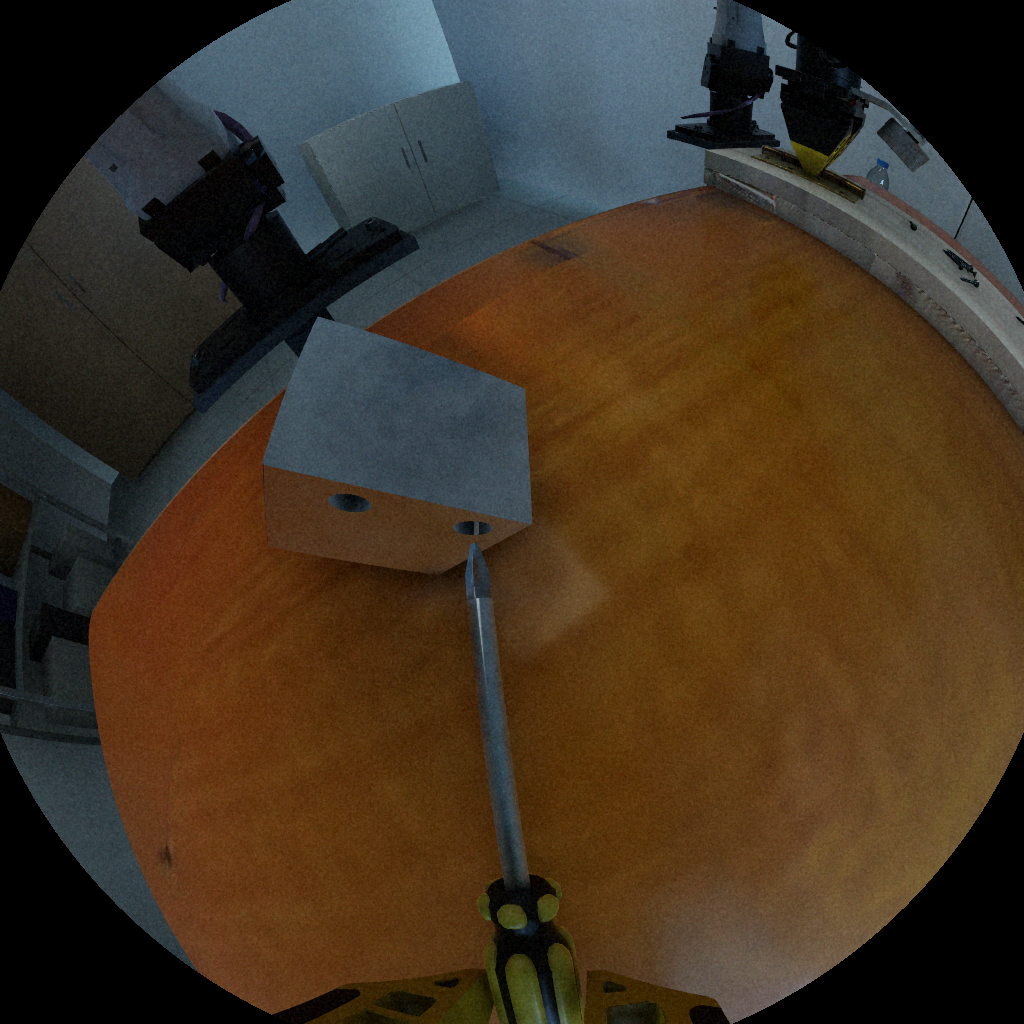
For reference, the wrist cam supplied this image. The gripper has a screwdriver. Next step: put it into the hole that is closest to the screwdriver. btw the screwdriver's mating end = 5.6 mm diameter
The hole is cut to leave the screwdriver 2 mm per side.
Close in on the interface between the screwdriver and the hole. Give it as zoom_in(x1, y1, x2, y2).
zoom_in(380, 490, 600, 710)
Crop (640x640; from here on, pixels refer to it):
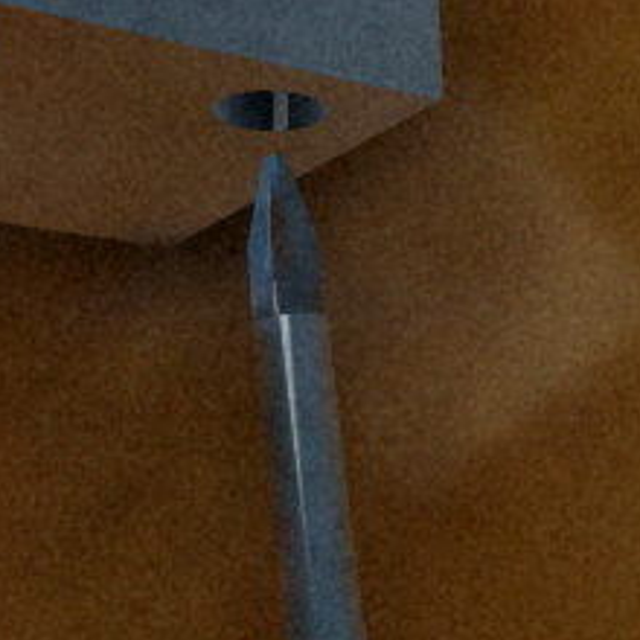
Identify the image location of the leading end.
x=273, y=156
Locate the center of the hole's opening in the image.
x=269, y=111
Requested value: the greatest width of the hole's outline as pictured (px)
114
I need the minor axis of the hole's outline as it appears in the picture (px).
41
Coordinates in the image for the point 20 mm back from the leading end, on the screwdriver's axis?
x=299, y=414
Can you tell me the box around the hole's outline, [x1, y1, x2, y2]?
[212, 90, 327, 131]
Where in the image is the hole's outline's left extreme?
x=212, y=111
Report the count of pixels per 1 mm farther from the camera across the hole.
4.2
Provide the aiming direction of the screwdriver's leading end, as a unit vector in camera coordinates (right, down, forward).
[-0.12, -0.92, 0.38]
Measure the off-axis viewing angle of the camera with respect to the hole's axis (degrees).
69
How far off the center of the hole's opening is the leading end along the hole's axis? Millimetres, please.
5.7 mm
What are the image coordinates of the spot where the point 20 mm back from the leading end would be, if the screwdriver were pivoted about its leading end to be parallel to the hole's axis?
x=273, y=415
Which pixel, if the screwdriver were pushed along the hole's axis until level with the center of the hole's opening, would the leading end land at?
x=274, y=88
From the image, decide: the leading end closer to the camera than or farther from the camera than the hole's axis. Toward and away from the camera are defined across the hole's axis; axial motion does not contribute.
Closer
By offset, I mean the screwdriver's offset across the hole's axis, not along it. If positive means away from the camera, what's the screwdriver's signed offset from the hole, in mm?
-5.3 mm
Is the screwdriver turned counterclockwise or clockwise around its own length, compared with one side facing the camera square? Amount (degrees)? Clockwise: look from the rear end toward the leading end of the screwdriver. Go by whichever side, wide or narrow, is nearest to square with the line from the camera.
29° clockwise
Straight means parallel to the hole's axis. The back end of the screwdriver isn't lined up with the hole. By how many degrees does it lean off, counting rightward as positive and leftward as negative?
+5°
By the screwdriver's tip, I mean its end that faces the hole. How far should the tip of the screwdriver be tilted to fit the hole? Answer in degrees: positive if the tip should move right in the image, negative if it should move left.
+5°
